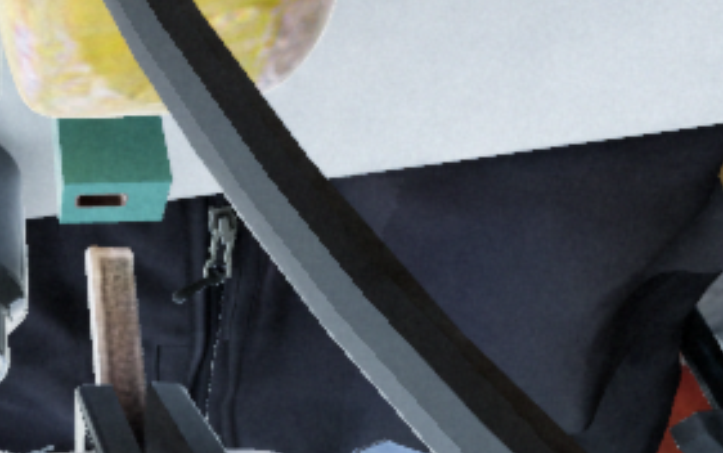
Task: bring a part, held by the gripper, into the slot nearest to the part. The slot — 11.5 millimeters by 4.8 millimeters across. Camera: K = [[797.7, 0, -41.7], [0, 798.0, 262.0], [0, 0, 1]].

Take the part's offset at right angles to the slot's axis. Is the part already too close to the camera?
Yes

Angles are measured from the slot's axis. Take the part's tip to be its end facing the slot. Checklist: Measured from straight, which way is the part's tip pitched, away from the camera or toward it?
The tip is pitched 9° toward the camera.

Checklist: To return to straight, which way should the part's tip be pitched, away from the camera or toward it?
The tip should be pitched 9° away from the camera.

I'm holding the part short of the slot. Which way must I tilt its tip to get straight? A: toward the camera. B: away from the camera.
B
